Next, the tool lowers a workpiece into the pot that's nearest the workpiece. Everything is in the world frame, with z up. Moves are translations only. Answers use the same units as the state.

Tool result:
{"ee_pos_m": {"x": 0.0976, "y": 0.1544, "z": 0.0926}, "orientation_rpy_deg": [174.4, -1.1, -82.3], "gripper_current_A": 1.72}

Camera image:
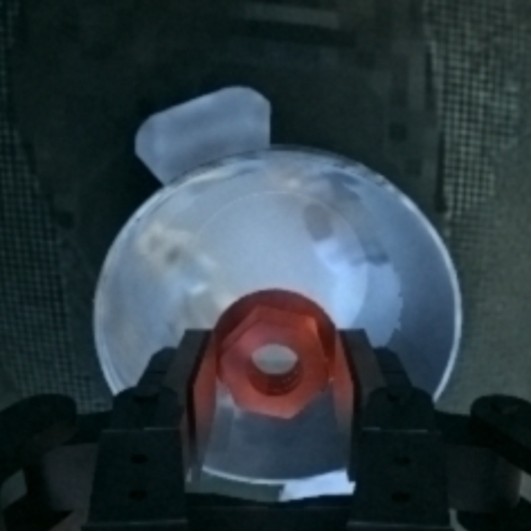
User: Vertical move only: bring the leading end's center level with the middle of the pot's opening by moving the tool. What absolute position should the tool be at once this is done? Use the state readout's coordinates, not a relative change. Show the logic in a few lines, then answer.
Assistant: Now at {"x": 0.0976, "y": 0.1544, "z": 0.0926}
Move by {"x": 0.0000, "y": 0.0000, "z": -0.0310}
x: 0.0976 + 0.0000 = 0.0976
y: 0.1544 + 0.0000 = 0.1544
z: 0.0926 - 0.0310 = 0.0616
So: {"x": 0.0976, "y": 0.1544, "z": 0.0616}
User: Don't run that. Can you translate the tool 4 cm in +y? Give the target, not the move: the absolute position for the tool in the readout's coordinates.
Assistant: {"x": 0.0976, "y": 0.1944, "z": 0.0926}
